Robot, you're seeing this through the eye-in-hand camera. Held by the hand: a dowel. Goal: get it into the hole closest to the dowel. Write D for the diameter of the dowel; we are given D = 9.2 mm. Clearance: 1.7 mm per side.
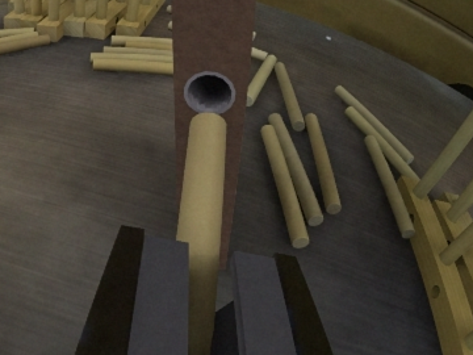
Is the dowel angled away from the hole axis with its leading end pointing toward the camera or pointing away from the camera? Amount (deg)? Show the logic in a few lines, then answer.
If it were straight, the dowel would be seen about 34° from end-on
It's seen about 45° from end-on
Its tail end leans 45 - 34 = 11° away from the camera, so its leading end points toward the camera
Answer: toward, 11°
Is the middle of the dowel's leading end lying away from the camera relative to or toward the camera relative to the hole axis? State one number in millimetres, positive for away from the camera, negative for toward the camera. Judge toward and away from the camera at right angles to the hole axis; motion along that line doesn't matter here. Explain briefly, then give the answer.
Leading end at (208, 124), hole at (209, 93)
Gap along the axis ≈ 16.2 mm
Pushed straight in, it lands at (211, 93)
Its miss has a component of 0.2 px toward the camera
Scale that way ≈ 2.92 px/mm
Offset = 0.2 / 2.92 = 0.1 mm
Answer: -0.1
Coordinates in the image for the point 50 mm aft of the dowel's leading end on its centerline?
(191, 310)
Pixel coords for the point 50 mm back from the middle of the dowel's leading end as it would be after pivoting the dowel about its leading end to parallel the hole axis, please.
(191, 288)
